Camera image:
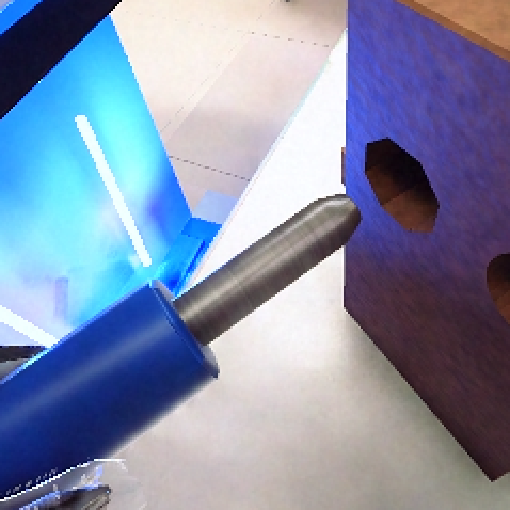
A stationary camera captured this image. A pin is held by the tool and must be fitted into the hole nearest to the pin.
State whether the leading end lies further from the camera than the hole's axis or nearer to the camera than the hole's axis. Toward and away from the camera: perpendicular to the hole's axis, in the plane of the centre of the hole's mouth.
Nearer
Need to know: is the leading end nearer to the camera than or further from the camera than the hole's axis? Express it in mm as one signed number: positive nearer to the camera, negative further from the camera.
5
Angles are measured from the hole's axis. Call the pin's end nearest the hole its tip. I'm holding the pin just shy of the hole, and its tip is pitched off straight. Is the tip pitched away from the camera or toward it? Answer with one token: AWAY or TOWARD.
TOWARD
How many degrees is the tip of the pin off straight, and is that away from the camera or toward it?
6°, toward the camera
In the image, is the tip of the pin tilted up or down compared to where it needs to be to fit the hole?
up
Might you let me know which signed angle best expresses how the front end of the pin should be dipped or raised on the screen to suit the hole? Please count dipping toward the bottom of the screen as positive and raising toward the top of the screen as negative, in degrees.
+4°
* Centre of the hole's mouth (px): x=398, y=187
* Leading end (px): x=351, y=206
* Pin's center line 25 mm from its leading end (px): x=213, y=305
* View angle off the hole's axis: 60°
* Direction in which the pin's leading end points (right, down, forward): [0.81, -0.57, 0.15]
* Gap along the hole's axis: 11 mm
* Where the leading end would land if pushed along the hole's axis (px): x=409, y=171
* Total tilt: 7°
